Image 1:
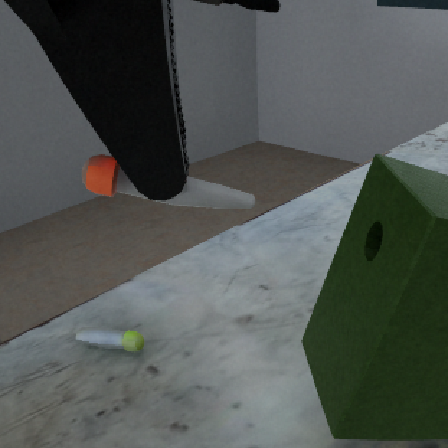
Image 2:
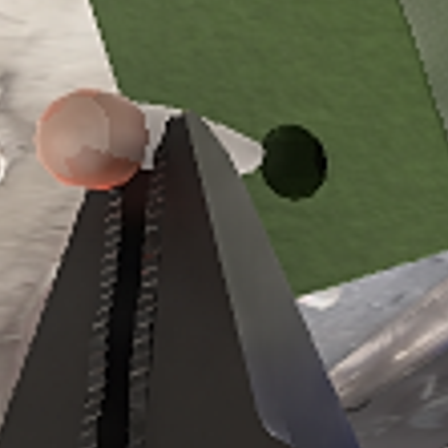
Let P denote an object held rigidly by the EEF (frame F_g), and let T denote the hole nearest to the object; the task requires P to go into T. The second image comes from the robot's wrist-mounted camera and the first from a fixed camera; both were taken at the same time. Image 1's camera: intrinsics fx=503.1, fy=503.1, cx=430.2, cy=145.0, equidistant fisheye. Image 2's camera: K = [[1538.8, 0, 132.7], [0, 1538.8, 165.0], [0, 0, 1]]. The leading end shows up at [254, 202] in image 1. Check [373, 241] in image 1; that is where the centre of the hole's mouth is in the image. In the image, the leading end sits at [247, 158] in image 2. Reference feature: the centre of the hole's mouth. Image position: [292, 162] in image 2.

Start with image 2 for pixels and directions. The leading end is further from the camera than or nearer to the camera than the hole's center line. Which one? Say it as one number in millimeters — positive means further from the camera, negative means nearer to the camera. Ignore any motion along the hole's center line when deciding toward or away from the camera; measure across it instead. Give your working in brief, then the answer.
Image 2: leading end at [247, 158], hole at [292, 162]
Image 1: leading end at [254, 202], hole at [373, 241]
Let g be the gap along the axis, d the offset away from image 2's camera, and s the offset downward in image 2
s ≈ -0.6 mm
In image 2 it looks 3.3 mm out along the axis: 0.31 g + 0.95 d + 0.01 s = 3.3
In image 1 it looks 19.7 mm out along the axis: 0.91 g - 0.34 d - 0.25 s = 19.7
Solving: g = 20.3 mm, d = -3.1 mm
Answer: -3.1

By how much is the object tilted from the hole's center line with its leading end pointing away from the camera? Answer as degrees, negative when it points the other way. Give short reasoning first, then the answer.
If it were straight, the object would be seen about 20° from end-on
It's seen about 23° from end-on
Its rear end leans 23 - 20 = 3° further from the camera, so its leading end points nearer to the camera
Answer: -3

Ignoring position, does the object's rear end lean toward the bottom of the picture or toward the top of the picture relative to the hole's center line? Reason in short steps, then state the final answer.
Leading end at [247, 158]
20 mm back along its center line: [126, 136]
If it were straight, that would be at [140, 167]
The difference has a component of 31.9 px toward the top of the picture
At about 15.94 px/mm, that's 31.9 / 15.94 = 2.0 mm
Its rear end leans asin(2.0 / 20) = 6° that way, so its leading end points toward the bottom of the picture
Answer: Up

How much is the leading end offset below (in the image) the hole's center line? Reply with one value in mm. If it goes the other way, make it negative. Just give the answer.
-0.6
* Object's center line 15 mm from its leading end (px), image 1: [160, 186]
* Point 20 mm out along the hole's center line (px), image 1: [257, 212]
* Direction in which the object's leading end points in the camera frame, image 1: [0.87, 0.18, 0.47]
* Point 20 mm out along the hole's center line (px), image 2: [210, 170]
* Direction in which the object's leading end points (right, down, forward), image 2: [0.45, 0.06, 0.89]
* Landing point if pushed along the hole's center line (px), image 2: [326, 152]
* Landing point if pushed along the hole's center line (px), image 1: [368, 231]

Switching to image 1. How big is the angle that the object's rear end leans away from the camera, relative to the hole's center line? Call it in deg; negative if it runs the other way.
1
